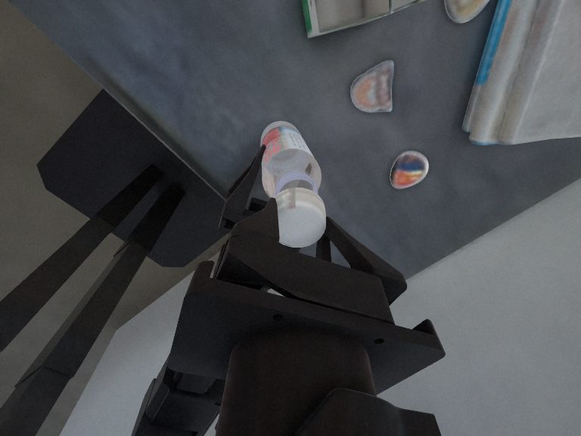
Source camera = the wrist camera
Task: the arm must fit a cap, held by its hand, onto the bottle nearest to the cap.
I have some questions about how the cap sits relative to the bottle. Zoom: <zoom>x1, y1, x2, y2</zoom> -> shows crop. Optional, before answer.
<zoom>250, 150, 350, 250</zoom>
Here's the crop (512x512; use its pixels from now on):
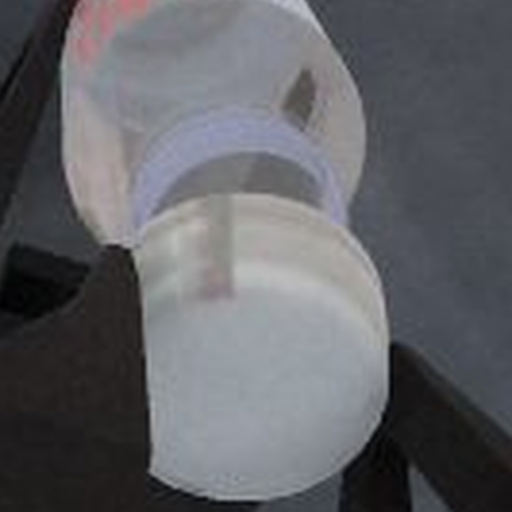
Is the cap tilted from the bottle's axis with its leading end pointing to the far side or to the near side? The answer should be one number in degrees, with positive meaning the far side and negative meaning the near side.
-4
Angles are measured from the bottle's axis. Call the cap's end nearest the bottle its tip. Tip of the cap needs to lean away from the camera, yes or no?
Yes
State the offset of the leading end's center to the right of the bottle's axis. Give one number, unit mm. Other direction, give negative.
-3.2
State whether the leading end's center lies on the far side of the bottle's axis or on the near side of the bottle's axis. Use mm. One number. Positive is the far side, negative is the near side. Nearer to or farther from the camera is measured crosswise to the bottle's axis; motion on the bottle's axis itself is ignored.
-0.9
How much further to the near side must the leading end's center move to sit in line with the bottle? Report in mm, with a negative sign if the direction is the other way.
-0.9
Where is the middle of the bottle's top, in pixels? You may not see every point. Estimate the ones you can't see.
(243, 245)
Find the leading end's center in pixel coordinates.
(241, 312)
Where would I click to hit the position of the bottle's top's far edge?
(268, 335)
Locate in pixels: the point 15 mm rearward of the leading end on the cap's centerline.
(242, 375)
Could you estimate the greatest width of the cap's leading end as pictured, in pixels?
283
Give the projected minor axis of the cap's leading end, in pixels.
234
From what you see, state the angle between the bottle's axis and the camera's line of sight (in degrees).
27
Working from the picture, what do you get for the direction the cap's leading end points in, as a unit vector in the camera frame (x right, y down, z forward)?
[0.01, -0.60, 0.80]
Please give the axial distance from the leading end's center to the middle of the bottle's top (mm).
22.3
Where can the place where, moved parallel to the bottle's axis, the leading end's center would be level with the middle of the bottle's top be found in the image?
(223, 246)
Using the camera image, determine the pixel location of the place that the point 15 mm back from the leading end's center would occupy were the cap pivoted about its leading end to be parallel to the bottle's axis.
(255, 365)
